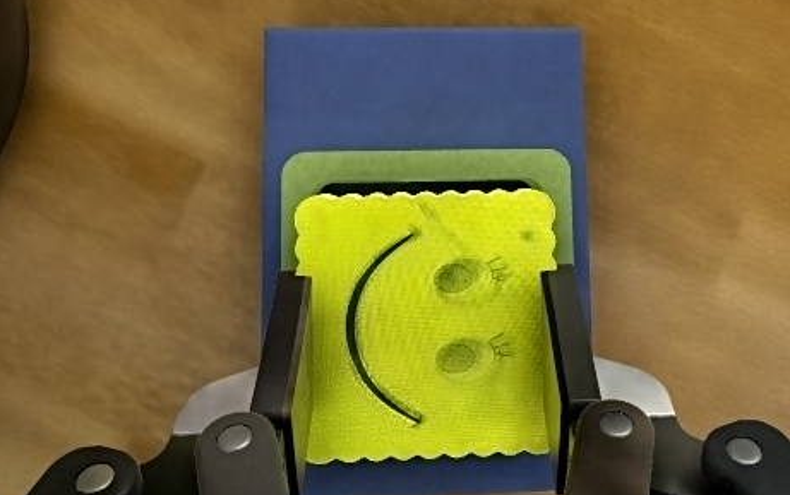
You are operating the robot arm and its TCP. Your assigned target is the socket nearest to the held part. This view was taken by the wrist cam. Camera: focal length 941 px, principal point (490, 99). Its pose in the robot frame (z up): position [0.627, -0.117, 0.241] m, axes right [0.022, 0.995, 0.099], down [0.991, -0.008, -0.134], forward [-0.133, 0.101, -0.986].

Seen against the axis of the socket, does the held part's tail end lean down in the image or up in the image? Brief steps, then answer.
Leading end at (428, 308)
20 mm back along its center line: (428, 324)
If it were straight, that would be at (432, 317)
The difference has a component of 7.0 px down in the image
At about 5.29 px/mm, that's 7.0 / 5.29 = 1.3 mm
Its tail end leans asin(1.3 / 20) = 4° that way, so its leading end points up in the image
Final answer: down
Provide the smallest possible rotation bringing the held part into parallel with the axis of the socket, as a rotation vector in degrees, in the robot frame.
[-2, -4, 0]
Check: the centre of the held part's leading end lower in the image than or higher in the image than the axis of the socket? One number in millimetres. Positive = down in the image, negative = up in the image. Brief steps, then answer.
Leading end at (428, 308), socket at (429, 296)
Gap along the axis ≈ 3.3 mm
Pushed straight in, it lands at (428, 307)
Its miss has a component of 10.2 px down in the image
Scale that way ≈ 4.68 px/mm
Offset = 10.2 / 4.68 = 2.2 mm
Final answer: 2.2
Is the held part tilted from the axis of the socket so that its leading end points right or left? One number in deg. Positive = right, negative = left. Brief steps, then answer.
Leading end at (428, 308)
20 mm back along its center line: (428, 324)
If it were straight, that would be at (432, 317)
The difference has a component of 4.1 px left
At about 5.18 px/mm, that's 4.1 / 5.18 = 0.8 mm
Its tail end leans asin(0.8 / 20) = 2° that way, so its leading end points right
Final answer: 2
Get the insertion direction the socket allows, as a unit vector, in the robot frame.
[0.00, 0.00, -1.00]
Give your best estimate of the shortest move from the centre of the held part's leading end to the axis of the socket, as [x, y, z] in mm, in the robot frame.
[-2.2, 0.4, 0.0]
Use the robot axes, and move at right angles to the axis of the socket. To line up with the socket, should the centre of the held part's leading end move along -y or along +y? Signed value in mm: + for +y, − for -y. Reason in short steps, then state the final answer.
Move right ≈ 0.4 mm, along [0.02, 1.00, 0.00]
Move down in the image ≈ -2.2 mm, along [1.00, -0.02, 0.00]
y: 0.4 × 1.0 + -2.2 × -0.02 = 0.4 mm
Final answer: 0.4
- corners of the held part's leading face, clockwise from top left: (307, 193), (542, 186), (549, 424), (310, 434)
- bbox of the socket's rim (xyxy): [309, 176, 550, 424]
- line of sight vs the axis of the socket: 5 degrees
